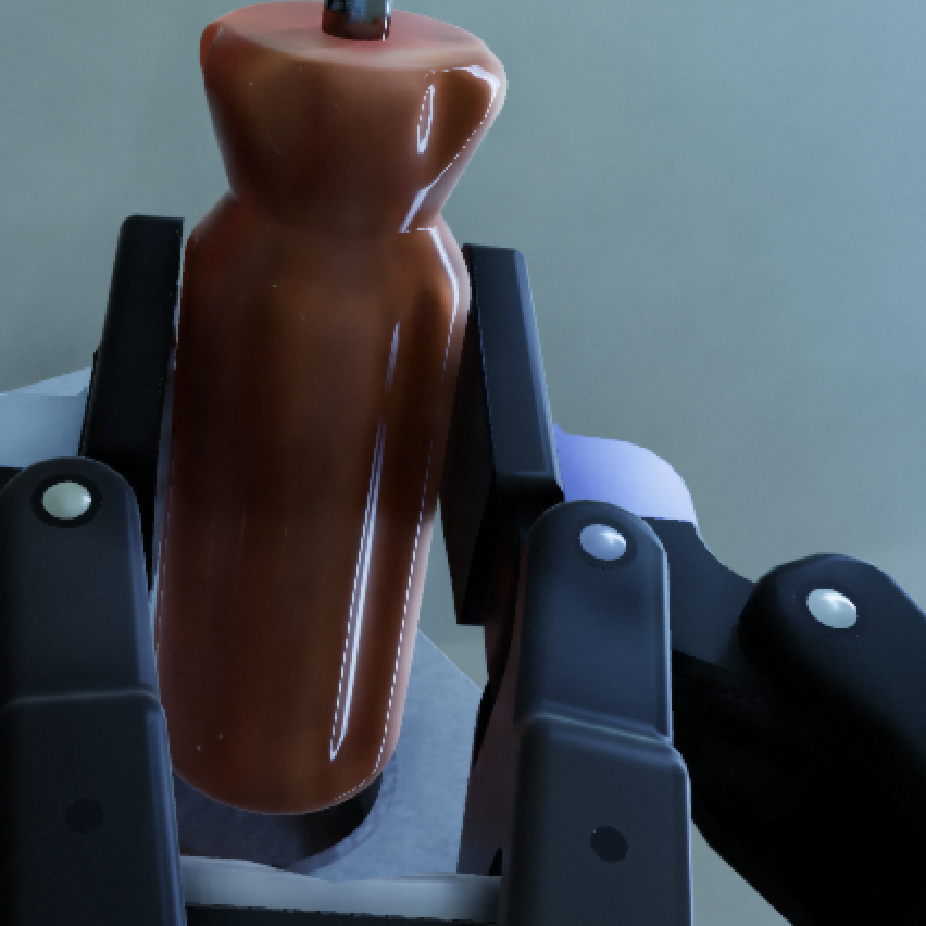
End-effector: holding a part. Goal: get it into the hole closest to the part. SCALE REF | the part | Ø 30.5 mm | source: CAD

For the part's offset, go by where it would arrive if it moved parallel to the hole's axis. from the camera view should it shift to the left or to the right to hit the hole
to the left
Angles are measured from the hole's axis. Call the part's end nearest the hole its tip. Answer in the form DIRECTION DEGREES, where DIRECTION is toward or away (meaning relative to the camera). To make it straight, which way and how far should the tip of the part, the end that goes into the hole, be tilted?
away 6
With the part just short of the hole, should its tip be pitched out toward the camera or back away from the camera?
Back away from the camera
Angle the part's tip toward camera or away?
away
